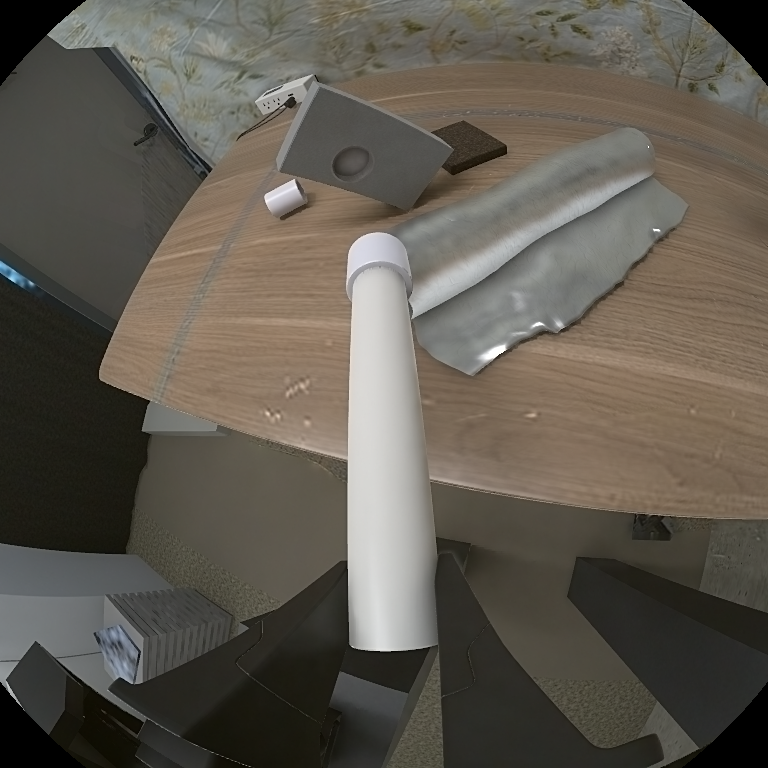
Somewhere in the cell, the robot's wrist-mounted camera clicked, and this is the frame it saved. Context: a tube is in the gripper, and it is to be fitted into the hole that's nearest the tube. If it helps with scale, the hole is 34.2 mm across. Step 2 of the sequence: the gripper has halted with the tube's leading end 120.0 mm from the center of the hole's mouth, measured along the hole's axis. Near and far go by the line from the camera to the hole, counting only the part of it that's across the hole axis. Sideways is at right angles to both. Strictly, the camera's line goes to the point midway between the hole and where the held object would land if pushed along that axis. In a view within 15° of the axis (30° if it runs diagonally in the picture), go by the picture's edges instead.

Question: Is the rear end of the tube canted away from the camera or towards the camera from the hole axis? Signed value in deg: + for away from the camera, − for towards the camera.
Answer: -15

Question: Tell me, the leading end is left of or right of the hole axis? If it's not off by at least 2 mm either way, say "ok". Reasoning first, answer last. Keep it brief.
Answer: Leading end at (377, 257), hole at (352, 164)
Gap along the axis ≈ 120.0 mm
Pushed straight in, it lands at (334, 169)
Its miss has a component of 18.2 px left
Scale that way ≈ 1.22 px/mm
Offset = 18.2 / 1.22 = 14.9 mm
Final answer: Left

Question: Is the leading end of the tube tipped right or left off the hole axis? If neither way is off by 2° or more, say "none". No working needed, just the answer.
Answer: Right

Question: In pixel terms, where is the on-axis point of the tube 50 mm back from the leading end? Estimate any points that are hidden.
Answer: (380, 314)

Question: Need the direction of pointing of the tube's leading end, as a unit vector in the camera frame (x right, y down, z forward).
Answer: [-0.04, -0.80, 0.60]

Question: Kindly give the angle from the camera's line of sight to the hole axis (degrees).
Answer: 28°
